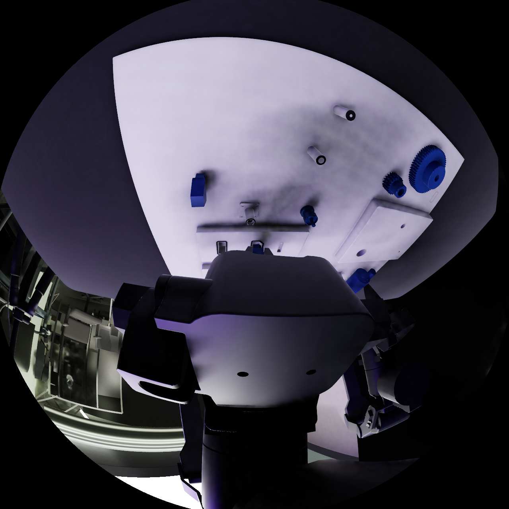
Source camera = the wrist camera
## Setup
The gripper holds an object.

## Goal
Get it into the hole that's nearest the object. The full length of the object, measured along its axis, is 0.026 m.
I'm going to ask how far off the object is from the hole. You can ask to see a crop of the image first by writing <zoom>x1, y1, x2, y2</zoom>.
<zoom>210, 200, 310, 300</zoom>
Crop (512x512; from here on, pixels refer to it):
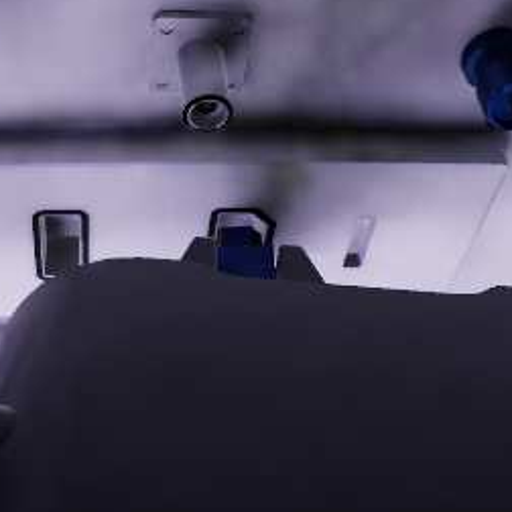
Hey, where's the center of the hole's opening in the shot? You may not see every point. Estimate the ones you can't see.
[239, 243]
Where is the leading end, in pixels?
[242, 260]
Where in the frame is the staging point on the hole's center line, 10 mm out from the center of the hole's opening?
[245, 281]
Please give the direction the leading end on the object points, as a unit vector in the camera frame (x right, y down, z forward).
[0.00, -0.59, 0.81]
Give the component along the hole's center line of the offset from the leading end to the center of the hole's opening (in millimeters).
4.7
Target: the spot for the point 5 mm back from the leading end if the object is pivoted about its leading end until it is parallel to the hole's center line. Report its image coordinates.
[245, 279]
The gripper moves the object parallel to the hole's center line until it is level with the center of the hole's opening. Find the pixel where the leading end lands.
[239, 242]
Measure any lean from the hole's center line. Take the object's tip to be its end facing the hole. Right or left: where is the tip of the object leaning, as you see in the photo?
right
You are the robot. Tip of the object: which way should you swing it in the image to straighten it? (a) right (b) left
b
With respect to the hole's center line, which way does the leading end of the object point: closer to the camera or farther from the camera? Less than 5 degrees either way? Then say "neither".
Farther
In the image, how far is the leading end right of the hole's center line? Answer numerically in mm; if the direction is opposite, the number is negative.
0.2
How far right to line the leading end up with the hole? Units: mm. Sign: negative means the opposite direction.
-0.2
